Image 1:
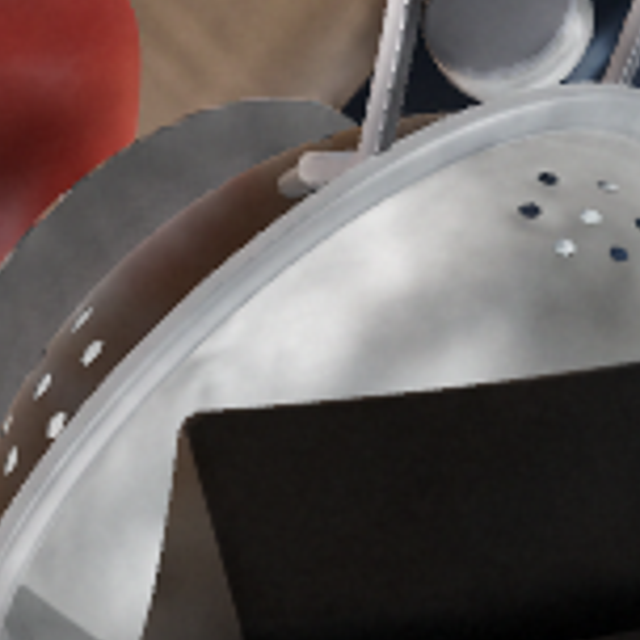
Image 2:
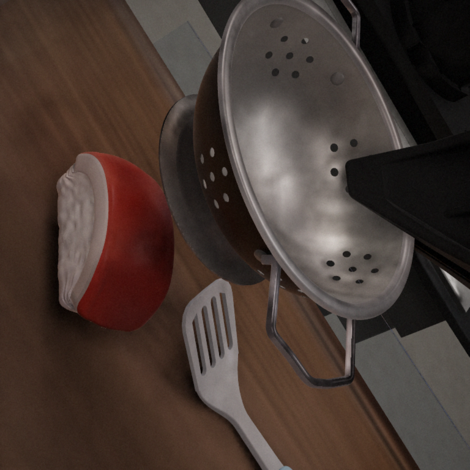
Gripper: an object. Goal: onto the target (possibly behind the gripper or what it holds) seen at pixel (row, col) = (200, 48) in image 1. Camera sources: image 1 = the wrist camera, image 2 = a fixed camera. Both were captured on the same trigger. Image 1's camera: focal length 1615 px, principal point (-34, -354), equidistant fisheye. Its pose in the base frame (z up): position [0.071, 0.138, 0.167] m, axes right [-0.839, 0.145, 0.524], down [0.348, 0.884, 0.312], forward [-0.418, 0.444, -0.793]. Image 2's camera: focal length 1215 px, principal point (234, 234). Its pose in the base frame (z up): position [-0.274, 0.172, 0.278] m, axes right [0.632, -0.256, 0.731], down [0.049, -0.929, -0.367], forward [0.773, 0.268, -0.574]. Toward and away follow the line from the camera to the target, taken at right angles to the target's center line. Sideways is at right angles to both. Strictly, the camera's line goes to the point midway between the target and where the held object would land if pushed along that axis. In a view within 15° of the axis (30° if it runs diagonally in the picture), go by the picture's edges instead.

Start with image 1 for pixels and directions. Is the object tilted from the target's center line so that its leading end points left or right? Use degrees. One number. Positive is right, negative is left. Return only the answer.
+0.8

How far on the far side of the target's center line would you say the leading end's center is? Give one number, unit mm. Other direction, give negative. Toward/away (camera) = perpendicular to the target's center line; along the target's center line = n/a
-2.8

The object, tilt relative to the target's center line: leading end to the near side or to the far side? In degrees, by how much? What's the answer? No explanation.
7.0 degrees to the far side

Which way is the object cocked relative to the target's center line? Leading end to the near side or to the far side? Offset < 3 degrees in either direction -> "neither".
far side
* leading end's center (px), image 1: (182, 328)
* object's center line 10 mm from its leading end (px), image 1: (233, 377)
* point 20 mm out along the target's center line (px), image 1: (143, 292)
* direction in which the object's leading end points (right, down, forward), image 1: [-0.45, -0.24, 0.86]
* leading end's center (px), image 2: (223, 189)
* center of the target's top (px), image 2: (152, 217)
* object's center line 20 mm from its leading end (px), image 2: (277, 170)
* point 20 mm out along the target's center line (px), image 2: (197, 192)
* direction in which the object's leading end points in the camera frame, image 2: [-0.79, 0.26, 0.55]
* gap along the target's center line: 29.0 mm
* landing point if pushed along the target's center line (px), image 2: (156, 225)
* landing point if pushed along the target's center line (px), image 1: (39, 190)
